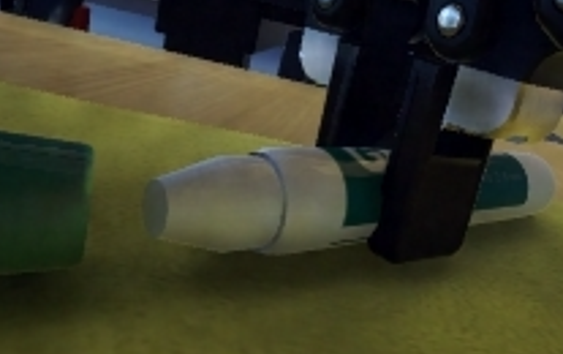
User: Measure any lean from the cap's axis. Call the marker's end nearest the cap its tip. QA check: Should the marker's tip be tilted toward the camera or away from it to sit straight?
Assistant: The tip should be tilted 14° away from the camera.

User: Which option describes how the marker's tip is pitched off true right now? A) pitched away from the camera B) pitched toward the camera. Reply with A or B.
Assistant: B

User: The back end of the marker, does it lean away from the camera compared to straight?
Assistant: Yes

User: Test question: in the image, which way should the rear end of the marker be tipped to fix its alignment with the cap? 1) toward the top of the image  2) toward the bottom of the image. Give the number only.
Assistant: 2
